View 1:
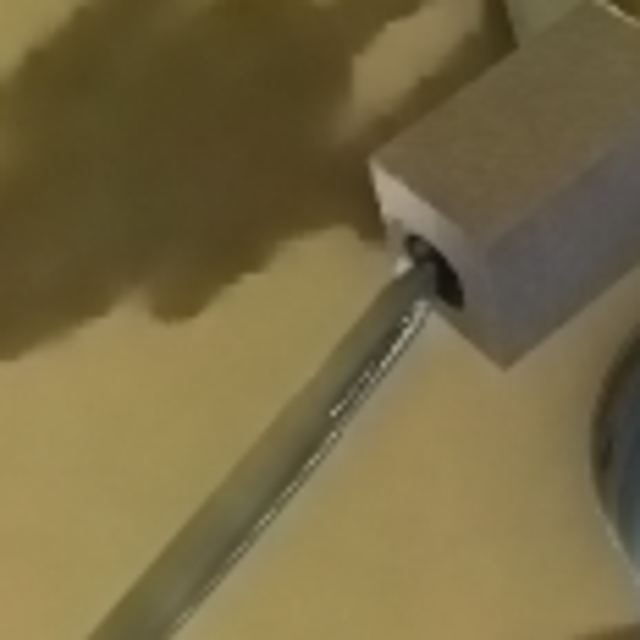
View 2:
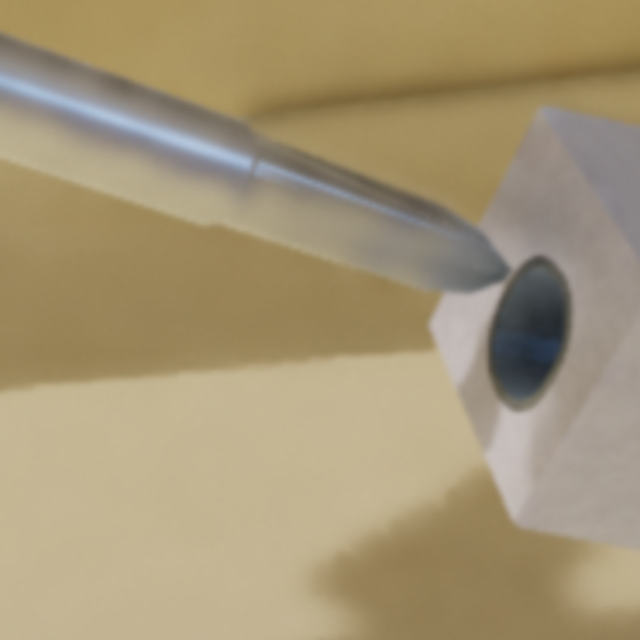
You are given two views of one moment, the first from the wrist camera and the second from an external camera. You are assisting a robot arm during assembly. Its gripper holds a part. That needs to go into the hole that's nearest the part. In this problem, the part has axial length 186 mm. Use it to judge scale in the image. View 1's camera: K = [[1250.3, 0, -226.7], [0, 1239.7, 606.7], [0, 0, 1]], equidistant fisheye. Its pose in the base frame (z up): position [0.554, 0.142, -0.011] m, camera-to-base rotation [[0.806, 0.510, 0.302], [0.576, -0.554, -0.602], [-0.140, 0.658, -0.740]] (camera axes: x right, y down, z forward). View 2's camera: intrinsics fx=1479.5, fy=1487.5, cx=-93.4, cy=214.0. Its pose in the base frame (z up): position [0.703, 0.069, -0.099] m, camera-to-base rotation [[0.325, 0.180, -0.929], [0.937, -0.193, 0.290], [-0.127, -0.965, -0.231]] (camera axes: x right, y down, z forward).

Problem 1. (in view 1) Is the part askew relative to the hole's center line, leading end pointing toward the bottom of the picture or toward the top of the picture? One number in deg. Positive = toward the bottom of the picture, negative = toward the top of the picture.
-14
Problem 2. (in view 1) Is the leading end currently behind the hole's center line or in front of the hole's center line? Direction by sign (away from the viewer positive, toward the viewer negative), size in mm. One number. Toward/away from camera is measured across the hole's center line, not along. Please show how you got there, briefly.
View 1: leading end at [433, 266], hole at [434, 271]
View 2: leading end at [505, 272], hole at [527, 333]
Let g be the gap along the axis, d the offset away from view 1's camera, and s the offset downward in view 1
s ≈ -0.5 mm
In view 1 it looks -0.3 mm out along the axis: 0.93 g + 0.37 d = -0.3
In view 2 it looks -3.6 mm across the axis (down is positive): 0.93 d - 0.37 s = -3.6
Solving: g = 1.3 mm, d = -4.1 mm
=> -4.1
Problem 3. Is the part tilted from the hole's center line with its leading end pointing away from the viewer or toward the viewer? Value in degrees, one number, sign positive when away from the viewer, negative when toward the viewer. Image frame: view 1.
1
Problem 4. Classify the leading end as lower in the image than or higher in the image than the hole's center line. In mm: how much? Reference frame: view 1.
higher, 0.5 mm
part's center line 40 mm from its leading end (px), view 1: [206, 548]
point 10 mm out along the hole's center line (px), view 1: [368, 321]
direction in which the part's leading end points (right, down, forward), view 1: [0.64, -0.75, -0.17]
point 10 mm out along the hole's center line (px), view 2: [379, 302]
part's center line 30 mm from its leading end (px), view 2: [103, 130]
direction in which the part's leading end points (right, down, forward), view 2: [0.91, 0.29, 0.29]
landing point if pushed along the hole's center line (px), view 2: [524, 276]
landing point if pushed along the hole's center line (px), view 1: [442, 259]
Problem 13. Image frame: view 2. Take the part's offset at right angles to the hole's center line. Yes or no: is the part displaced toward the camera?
No
